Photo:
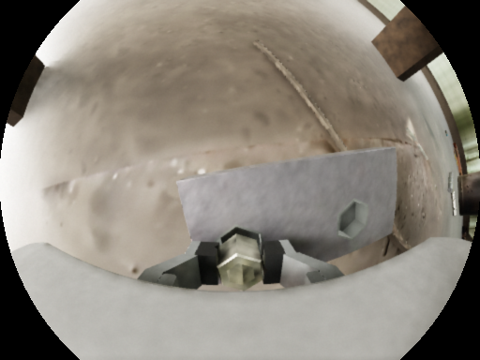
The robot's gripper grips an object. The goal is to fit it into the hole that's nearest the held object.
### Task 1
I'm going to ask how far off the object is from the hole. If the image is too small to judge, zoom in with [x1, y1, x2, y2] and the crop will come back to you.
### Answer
[190, 190, 290, 290]
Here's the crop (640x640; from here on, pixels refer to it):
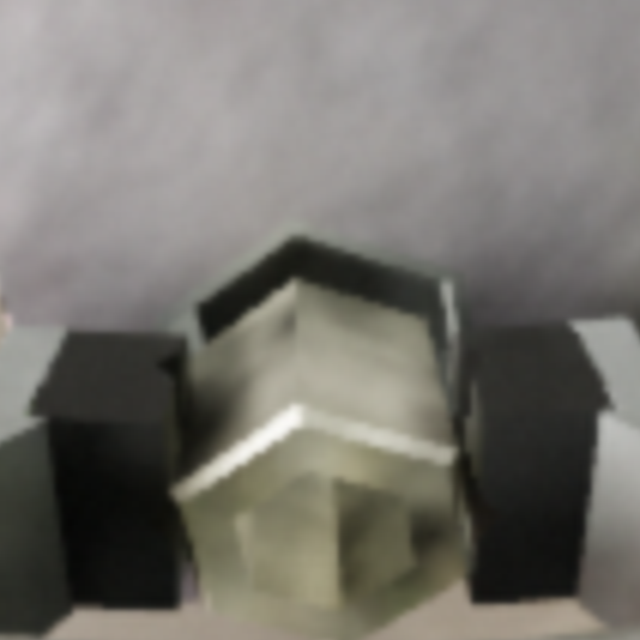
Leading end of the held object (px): (319, 394)
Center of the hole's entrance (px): (322, 373)
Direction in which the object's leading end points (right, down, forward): [-0.02, -0.11, 0.99]
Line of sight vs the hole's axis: 31°
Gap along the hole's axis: 0.6 mm
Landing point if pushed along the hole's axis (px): (319, 391)

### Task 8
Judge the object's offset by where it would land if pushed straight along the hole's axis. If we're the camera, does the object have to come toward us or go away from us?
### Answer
toward us

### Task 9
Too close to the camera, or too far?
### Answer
Too far.

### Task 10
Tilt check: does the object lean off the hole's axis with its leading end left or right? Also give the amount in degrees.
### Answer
Left, 1°
